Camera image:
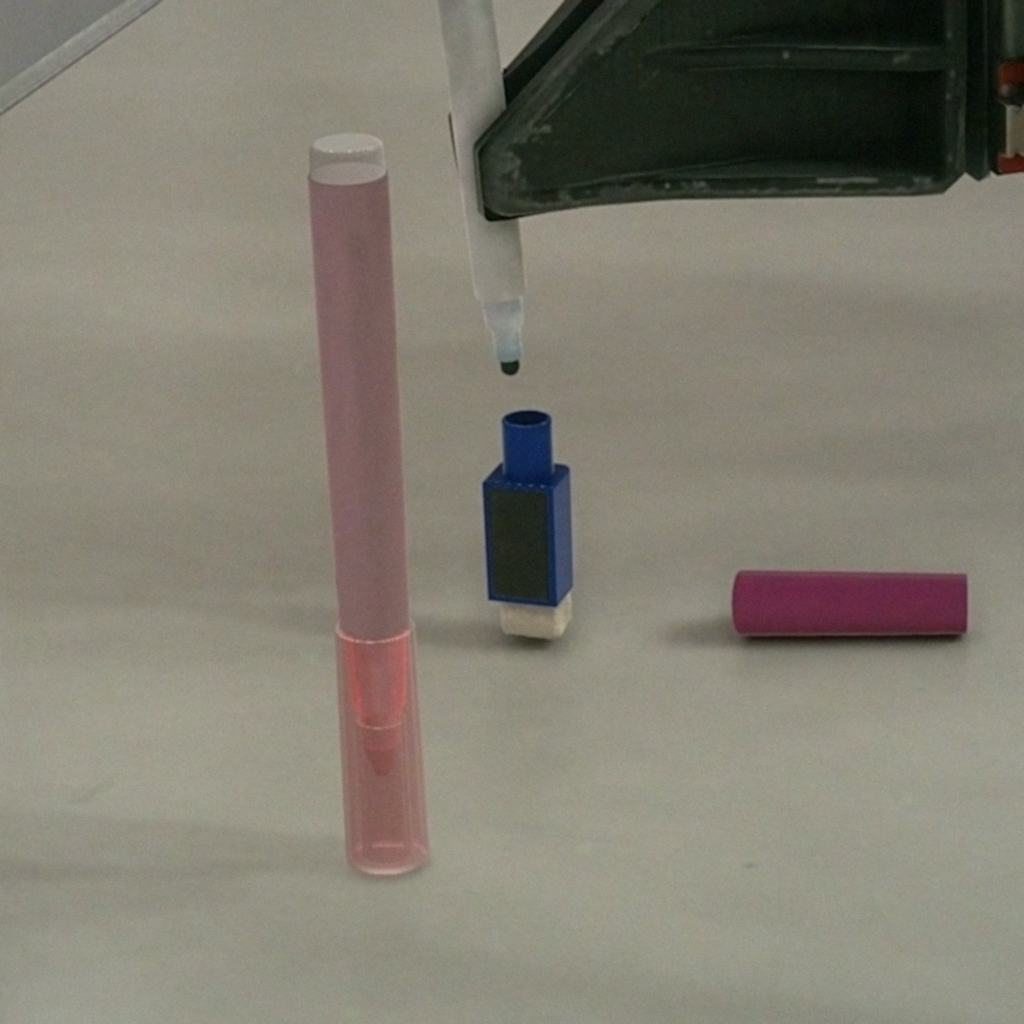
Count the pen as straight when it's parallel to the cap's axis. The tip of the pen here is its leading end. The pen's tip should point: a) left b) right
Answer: a

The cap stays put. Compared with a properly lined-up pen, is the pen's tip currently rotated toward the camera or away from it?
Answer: The tip is rotated 2° away from the camera.

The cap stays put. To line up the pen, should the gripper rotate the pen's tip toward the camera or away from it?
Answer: Rotate the tip 2° toward the camera.

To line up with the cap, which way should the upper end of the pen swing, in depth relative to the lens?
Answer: Away from the lens

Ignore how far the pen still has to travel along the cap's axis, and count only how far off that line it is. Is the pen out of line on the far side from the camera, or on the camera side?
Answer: On the far side from the camera, 1.6 mm.

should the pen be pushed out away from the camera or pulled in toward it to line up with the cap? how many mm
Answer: pulled in toward the camera, 1.6 mm

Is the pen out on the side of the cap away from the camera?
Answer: Yes

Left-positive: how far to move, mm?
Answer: -2.4 mm
